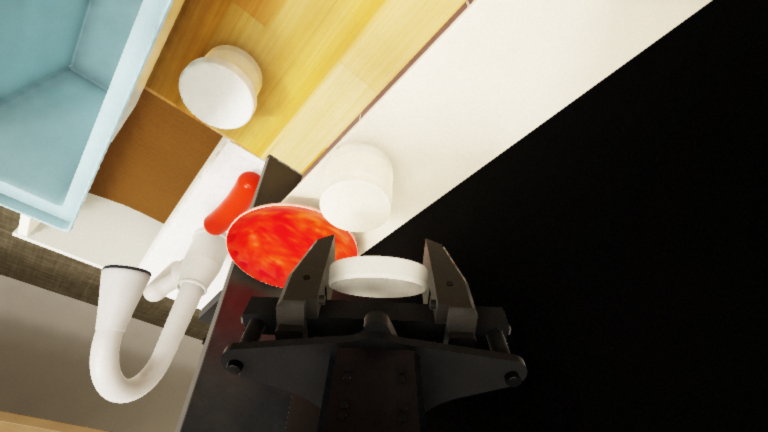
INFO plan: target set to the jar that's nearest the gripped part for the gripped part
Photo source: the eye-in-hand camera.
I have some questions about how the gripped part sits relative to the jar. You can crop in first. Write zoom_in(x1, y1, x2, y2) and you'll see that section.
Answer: zoom_in(310, 140, 510, 340)
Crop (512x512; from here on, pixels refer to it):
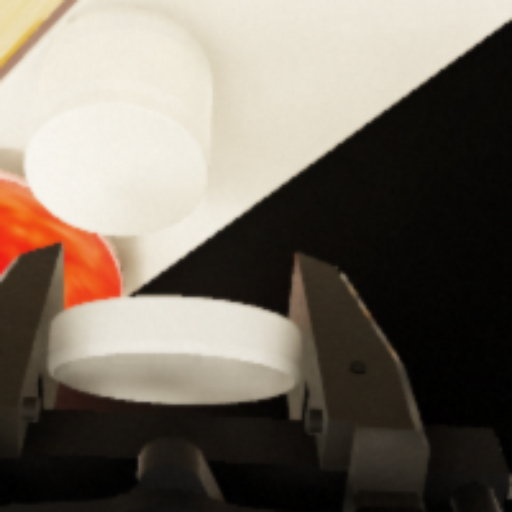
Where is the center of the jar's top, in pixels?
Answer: [116, 175]
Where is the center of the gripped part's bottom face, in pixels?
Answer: [176, 332]
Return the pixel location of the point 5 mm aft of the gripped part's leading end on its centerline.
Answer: [174, 359]
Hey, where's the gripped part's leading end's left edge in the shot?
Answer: [50, 325]
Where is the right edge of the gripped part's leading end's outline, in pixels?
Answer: [299, 339]
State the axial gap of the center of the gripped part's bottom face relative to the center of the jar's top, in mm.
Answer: 42
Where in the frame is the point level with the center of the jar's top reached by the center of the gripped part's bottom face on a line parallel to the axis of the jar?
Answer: [183, 169]
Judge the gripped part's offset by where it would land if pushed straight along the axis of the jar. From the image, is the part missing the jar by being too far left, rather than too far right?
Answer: No
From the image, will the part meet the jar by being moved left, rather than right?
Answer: Yes
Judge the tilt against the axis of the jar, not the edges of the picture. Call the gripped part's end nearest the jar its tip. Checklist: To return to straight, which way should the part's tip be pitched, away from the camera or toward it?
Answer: The tip should be pitched 22° away from the camera.
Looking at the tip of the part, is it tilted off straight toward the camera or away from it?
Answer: Toward
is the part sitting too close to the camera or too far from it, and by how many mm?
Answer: too close to the camera, 4 mm
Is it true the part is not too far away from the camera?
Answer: Yes
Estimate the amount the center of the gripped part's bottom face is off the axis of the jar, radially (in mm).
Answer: 15
